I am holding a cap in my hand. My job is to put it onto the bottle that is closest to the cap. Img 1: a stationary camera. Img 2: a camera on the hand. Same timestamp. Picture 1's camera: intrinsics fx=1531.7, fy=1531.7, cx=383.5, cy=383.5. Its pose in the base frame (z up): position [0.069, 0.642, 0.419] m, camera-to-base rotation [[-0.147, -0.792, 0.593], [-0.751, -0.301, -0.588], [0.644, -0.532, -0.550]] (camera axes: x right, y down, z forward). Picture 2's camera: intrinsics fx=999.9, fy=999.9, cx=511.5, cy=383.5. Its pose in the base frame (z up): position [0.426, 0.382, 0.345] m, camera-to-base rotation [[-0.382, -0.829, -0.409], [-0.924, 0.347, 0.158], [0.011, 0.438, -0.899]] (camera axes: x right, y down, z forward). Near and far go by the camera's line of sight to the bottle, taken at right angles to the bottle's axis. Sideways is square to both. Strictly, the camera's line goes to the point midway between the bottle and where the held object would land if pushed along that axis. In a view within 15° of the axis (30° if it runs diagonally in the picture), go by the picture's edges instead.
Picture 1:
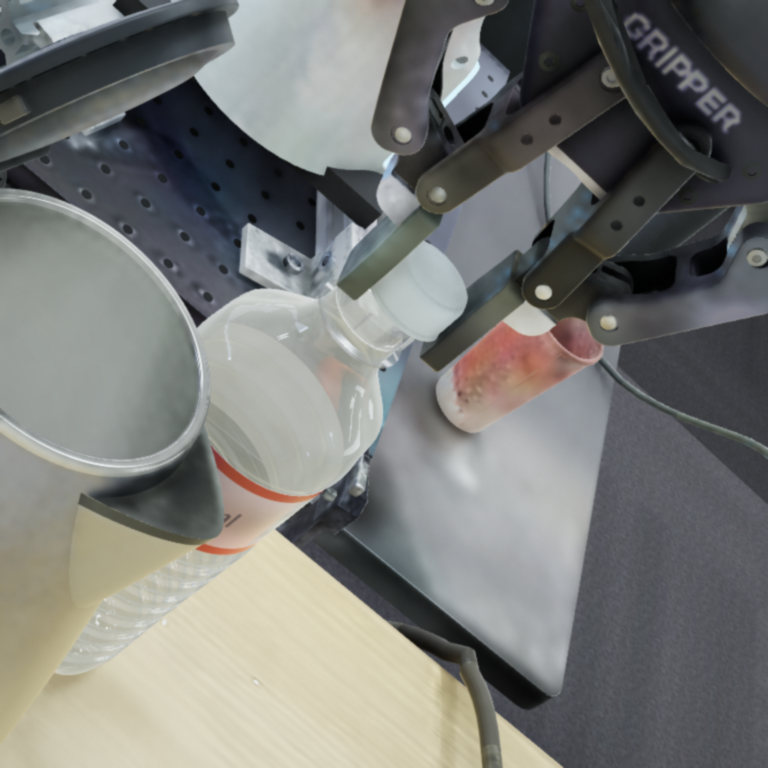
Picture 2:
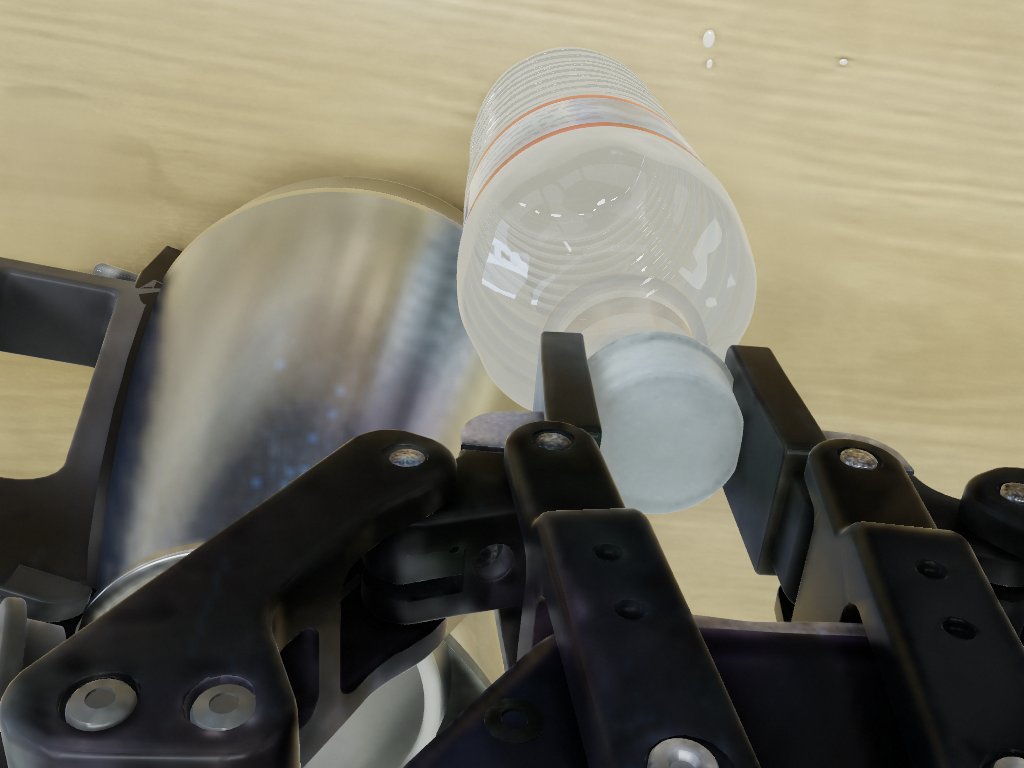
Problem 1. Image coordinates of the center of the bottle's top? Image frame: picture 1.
(386, 301)
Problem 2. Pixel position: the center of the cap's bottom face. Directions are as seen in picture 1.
(406, 299)
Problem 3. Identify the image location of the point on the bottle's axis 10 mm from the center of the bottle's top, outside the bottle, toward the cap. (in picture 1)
(409, 281)
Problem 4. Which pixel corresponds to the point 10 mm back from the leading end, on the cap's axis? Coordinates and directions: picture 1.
(429, 279)
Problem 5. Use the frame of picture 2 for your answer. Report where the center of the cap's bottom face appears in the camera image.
(650, 410)
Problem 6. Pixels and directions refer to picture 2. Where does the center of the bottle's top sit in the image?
(630, 381)
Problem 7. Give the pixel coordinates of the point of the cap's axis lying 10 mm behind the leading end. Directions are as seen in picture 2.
(659, 439)
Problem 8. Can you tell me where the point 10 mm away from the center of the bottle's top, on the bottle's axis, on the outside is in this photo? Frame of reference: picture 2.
(637, 408)
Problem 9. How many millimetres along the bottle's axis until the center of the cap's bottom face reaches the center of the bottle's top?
6 mm
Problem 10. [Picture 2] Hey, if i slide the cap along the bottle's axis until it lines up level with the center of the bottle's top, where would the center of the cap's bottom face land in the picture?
(645, 393)
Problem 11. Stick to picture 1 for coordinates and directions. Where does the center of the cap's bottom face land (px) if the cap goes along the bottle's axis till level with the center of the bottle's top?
(392, 311)
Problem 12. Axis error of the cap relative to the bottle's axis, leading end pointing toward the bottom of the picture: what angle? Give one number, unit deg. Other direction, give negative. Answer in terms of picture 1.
-1
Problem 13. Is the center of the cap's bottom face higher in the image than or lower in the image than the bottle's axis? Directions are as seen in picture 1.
Lower
